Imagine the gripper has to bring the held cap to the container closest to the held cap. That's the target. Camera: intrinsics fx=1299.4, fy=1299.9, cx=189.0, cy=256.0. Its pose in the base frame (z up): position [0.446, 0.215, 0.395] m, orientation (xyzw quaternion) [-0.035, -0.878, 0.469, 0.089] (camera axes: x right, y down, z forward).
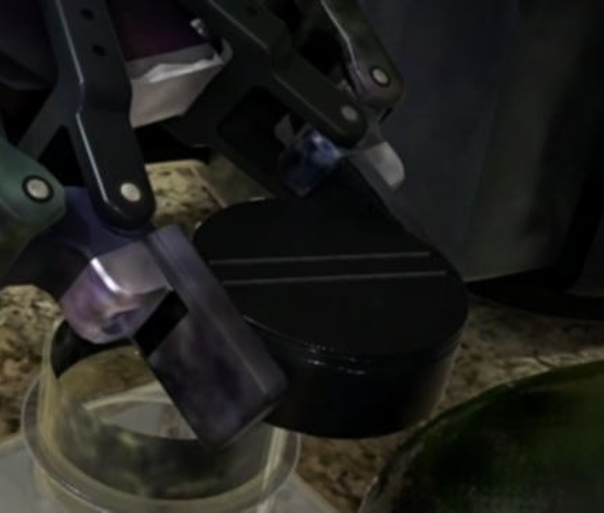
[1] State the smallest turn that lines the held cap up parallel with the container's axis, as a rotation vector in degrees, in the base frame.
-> [-2, 3, 0]
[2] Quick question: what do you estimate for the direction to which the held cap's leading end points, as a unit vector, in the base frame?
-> [0.05, 0.03, -1.00]
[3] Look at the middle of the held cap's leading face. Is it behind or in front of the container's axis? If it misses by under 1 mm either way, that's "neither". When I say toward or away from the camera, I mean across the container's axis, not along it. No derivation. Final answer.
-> Behind
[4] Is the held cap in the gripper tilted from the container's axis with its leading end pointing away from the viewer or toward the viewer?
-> Toward
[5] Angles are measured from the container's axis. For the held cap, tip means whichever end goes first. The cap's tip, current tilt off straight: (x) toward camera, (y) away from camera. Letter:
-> x
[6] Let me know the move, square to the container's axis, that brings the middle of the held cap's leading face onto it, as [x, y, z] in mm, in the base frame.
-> [27.5, -1.0, 0.0]
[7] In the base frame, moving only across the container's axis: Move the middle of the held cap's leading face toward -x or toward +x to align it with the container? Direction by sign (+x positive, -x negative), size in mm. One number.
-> 27.5
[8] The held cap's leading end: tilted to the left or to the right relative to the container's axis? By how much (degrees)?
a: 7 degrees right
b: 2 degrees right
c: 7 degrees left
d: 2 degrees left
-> d
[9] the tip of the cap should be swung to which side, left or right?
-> right
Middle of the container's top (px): (171, 357)
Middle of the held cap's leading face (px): (308, 350)
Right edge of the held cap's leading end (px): (444, 381)
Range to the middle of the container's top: 26.0 cm
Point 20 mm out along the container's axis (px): (183, 275)
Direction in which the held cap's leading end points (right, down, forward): [-0.17, 0.84, 0.51]
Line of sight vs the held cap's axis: 56 degrees
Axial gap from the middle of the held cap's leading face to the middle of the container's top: 2.8 mm
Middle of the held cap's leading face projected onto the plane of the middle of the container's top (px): (306, 361)
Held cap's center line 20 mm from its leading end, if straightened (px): (326, 268)
